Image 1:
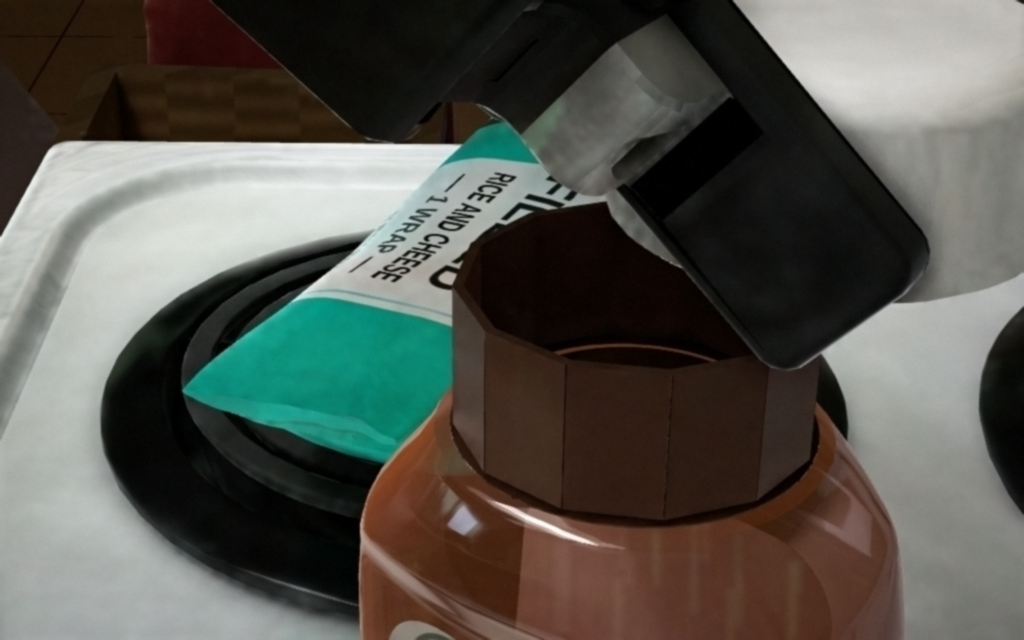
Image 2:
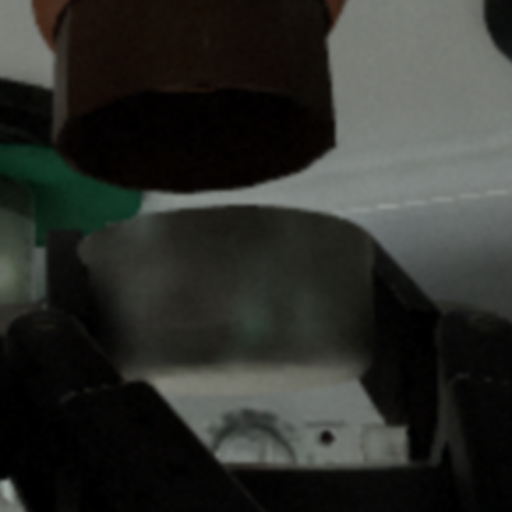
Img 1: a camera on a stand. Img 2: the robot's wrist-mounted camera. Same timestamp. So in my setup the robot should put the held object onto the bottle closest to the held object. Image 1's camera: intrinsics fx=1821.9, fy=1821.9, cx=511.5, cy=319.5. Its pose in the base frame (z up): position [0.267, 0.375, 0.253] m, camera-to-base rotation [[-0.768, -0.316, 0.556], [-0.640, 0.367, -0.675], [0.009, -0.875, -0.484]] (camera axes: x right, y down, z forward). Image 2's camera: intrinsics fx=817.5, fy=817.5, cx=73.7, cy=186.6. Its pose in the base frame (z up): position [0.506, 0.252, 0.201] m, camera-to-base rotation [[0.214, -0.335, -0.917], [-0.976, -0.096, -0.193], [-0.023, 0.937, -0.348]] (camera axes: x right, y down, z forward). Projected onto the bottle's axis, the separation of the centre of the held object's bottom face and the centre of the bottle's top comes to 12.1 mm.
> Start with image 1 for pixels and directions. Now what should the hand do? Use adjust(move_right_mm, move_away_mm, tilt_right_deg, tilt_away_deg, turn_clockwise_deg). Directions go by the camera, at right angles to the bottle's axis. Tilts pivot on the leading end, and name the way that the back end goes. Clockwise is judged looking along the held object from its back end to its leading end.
adjust(-22.1, -0.1, 0, -1, 0)

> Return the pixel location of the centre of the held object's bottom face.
(826, 203)

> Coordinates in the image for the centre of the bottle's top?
(641, 278)

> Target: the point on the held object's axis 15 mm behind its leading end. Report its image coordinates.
(838, 88)

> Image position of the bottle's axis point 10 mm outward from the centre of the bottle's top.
(645, 207)

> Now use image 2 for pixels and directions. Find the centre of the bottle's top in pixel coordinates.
(193, 147)

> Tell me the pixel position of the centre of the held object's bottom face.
(219, 250)

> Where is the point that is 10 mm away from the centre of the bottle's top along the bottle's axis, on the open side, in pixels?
(194, 202)

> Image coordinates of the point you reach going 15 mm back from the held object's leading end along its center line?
(223, 330)

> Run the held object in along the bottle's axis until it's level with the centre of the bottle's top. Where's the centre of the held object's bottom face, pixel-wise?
(216, 190)

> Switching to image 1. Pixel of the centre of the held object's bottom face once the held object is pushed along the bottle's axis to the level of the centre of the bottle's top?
(817, 291)

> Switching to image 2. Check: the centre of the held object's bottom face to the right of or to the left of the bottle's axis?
Right

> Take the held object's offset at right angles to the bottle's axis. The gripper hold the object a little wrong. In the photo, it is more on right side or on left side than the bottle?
Right side
